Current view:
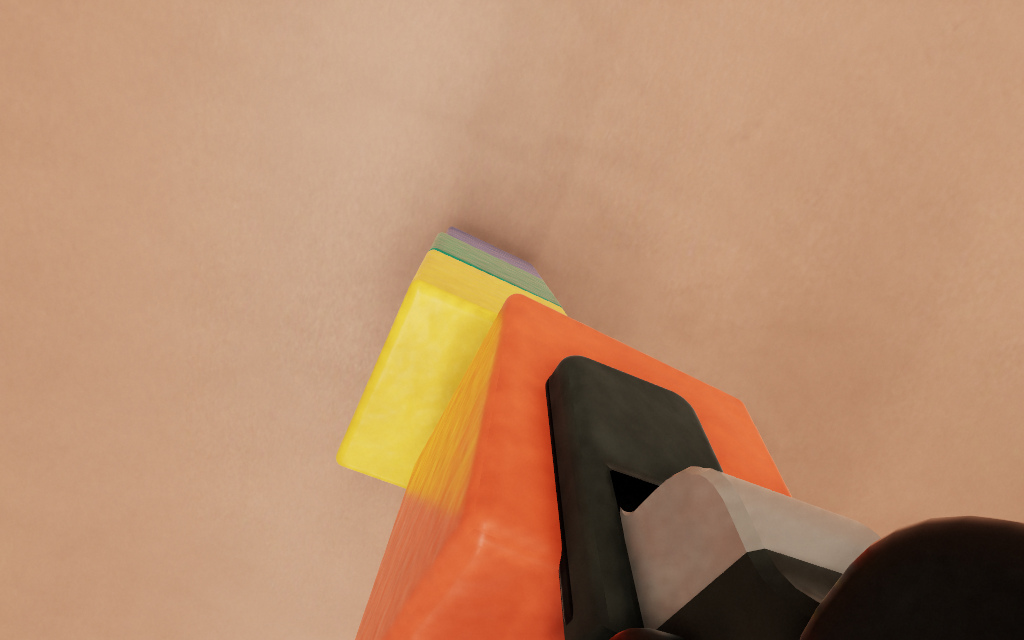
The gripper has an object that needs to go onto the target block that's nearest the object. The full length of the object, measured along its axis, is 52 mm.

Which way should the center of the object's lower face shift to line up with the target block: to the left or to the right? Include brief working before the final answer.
Leading end at (567, 433), target block at (466, 415)
Gap along the axis ≈ 16.2 mm
Pushed straight on, it lands at (555, 399)
Its miss has a component of 89.7 px to the right
Scale that way ≈ 4.19 px/mm
Offset = 89.7 / 4.19 = 21.4 mm
Final answer: Left

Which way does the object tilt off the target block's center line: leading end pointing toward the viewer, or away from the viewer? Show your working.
If it were straight, the object would be seen about 31° from end-on
It's seen about 41° from end-on
Its rear end leans 41 - 31 = 10° away from the viewer, so its leading end points toward the viewer
Final answer: Toward

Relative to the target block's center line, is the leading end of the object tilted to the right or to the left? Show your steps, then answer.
Leading end at (567, 433)
10 mm back along its center line: (568, 468)
If it were straight, that would be at (577, 459)
The difference has a component of 10.1 px to the left
At about 5.22 px/mm, that's 10.1 / 5.22 = 1.9 mm
Its rear end leans asin(1.9 / 10) = 11° that way, so its leading end points to the right
Final answer: Right

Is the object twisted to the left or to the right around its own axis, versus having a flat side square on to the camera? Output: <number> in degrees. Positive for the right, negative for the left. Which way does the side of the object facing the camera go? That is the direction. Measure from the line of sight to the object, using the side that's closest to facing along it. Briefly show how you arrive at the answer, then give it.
Across its leading end, its midline runs from (458, 384) to (669, 478)
Square to the camera, that would run from (449, 433) to (692, 432)
So it's rolled about 31° to the right
Final answer: 31

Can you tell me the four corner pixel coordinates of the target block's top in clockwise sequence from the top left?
(412, 280), (603, 363), (512, 529), (332, 466)

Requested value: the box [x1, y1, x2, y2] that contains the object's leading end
[414, 285, 745, 543]

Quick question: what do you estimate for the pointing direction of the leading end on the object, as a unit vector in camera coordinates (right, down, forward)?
[0.08, -0.48, 0.87]

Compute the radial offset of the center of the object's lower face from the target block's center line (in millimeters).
21.4
